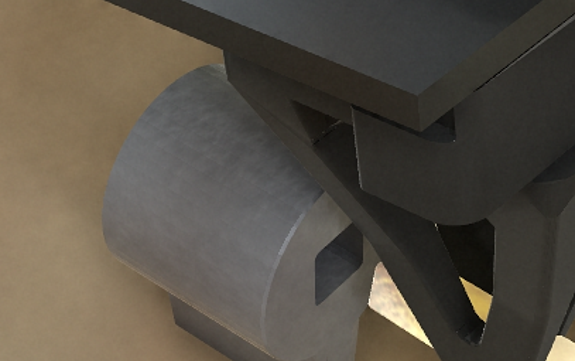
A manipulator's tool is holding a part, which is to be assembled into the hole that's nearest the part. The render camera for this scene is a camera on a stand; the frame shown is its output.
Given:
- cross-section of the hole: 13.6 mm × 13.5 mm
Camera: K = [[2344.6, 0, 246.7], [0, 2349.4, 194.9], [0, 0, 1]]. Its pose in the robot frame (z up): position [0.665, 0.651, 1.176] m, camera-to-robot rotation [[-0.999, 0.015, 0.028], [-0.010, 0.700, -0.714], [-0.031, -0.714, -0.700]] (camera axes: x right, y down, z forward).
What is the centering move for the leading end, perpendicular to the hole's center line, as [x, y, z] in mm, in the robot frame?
[2.9, 3.5, 3.1]

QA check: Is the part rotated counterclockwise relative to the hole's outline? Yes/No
No

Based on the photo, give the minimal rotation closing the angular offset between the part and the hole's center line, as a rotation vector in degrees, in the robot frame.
[1, 1, 0]

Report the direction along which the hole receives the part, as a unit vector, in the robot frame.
[0.76, -0.65, 0.00]

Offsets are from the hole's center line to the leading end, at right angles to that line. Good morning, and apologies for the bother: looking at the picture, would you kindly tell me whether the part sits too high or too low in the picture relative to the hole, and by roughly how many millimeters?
Too high, by 1.8 mm

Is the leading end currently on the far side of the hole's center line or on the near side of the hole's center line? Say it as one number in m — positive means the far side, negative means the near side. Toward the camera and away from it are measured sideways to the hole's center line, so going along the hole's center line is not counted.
0.0052

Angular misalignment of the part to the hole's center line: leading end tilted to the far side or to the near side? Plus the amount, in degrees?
near side, 1°

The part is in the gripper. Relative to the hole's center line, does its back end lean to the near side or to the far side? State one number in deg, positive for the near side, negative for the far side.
-1

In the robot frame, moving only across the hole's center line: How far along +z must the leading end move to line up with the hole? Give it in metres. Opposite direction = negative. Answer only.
0.0031

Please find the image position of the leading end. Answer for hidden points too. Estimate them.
[384, 275]

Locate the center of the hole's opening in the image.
[339, 260]

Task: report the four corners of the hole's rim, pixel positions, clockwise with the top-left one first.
[314, 254], [363, 212], [363, 265], [315, 308]

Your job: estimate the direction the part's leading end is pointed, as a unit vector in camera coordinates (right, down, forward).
[-0.75, -0.46, 0.47]

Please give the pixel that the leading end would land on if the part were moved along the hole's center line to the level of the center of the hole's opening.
[355, 258]

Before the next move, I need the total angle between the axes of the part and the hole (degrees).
1°
